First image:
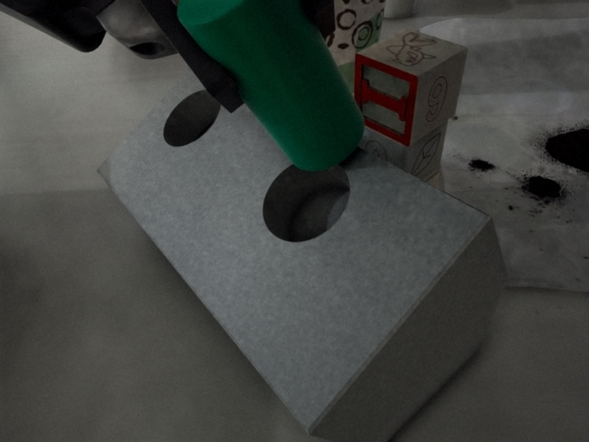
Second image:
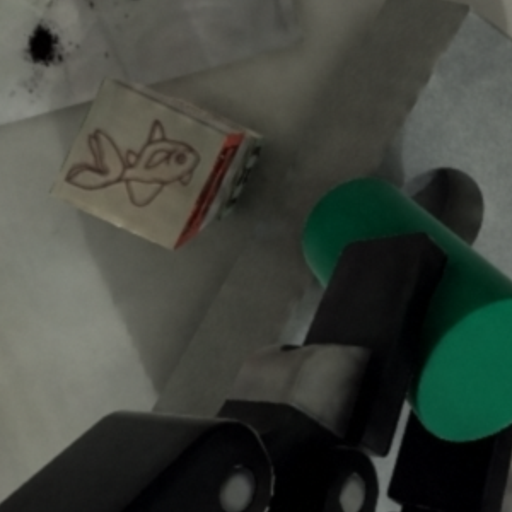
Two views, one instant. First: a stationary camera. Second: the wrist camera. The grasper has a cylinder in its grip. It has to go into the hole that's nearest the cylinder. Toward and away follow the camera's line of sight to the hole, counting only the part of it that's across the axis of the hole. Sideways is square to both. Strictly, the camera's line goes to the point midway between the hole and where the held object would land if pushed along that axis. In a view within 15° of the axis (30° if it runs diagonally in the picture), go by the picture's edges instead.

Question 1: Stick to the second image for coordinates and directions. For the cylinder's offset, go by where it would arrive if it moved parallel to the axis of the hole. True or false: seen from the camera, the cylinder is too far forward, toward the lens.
True

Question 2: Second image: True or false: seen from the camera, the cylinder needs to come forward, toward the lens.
False

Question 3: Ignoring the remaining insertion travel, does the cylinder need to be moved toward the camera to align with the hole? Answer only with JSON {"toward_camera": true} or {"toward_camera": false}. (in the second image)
{"toward_camera": false}

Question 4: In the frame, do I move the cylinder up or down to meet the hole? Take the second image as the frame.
up

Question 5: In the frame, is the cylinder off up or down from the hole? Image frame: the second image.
down

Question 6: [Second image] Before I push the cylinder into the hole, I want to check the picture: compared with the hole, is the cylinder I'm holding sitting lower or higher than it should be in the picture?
lower
